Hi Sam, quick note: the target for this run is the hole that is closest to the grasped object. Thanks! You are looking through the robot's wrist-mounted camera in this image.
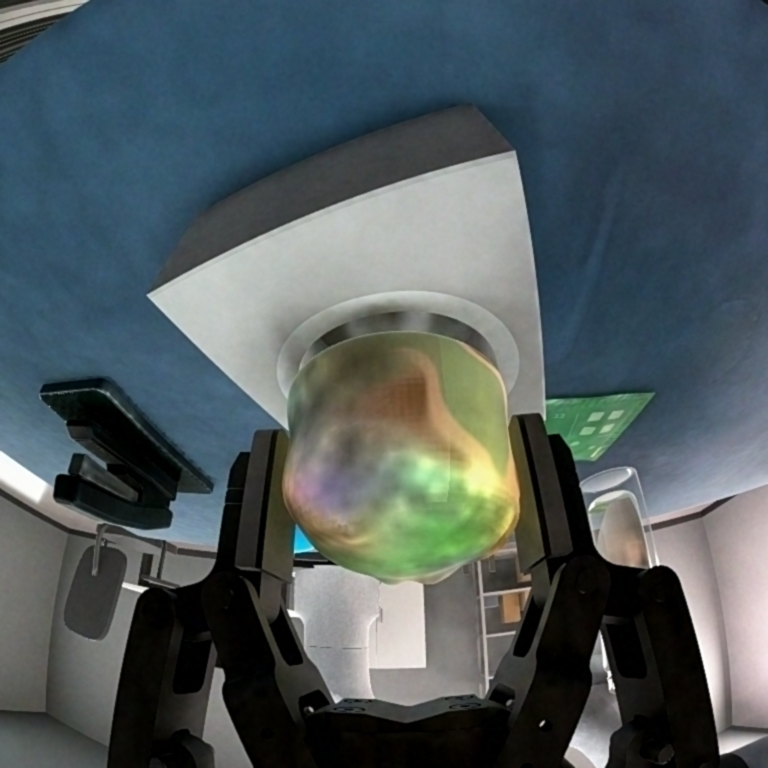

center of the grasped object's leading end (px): (396, 399)
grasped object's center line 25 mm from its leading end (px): (399, 479)
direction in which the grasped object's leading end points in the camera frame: [-0.02, -0.79, 0.61]
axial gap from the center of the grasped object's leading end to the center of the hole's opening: 9 mm
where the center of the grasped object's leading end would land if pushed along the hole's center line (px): (395, 374)
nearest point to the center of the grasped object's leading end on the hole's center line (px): (399, 408)
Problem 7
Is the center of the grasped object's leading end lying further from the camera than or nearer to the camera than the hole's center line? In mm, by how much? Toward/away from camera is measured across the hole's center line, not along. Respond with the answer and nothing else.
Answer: 4 mm nearer
